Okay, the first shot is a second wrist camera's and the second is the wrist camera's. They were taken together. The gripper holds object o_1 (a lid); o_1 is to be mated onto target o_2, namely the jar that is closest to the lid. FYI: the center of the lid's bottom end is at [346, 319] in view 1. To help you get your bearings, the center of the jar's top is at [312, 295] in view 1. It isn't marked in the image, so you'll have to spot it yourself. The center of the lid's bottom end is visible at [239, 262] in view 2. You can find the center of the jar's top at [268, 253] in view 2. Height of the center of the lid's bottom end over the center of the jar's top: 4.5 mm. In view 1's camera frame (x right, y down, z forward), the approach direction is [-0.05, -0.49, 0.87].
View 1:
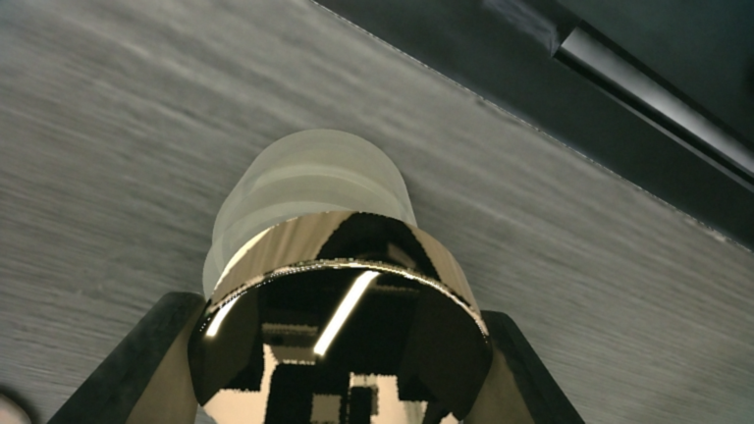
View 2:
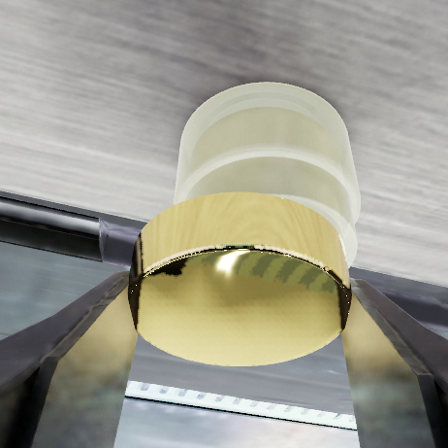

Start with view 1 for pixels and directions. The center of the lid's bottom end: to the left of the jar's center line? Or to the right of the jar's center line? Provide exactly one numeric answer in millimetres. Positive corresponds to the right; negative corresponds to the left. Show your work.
Leading end at [346, 319], jar at [312, 295]
Gap along the axis ≈ 4.5 mm
Pushed straight on, it lands at [346, 304]
Its miss has a component of 34.4 px to the right
Scale that way ≈ 4.39 px/mm
Offset = 34.4 / 4.39 = 7.8 mm
Answer: 7.8
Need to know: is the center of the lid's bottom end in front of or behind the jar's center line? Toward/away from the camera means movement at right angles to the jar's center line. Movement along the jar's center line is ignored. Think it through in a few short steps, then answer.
View 1: leading end at [346, 319], jar at [312, 295]
View 2: leading end at [239, 262], jar at [268, 253]
Let g be the gap along the axis, d the offset away from view 1's camera, and s the offset to the right in view 1
s ≈ 7.8 mm
In view 1 it looks 4.2 mm out along the axis: 0.68 g + 0.73 d - 0.05 s = 4.2
In view 2 it looks 2.1 mm out along the axis: 0.81 g - 0.59 d - 0.04 s = 2.1
Solving: g = 4.5 mm, d = 2.1 mm
Answer: Behind
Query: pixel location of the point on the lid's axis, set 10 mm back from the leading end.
[344, 357]
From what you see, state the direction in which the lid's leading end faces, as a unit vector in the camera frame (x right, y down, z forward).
[-0.05, -0.49, 0.87]
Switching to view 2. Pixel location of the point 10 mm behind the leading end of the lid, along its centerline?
[239, 295]
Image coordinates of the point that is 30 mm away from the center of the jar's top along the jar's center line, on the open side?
[272, 359]
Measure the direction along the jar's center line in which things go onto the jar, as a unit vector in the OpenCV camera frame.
[0.00, -0.70, 0.71]
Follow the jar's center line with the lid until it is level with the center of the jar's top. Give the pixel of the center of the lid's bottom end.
[239, 248]
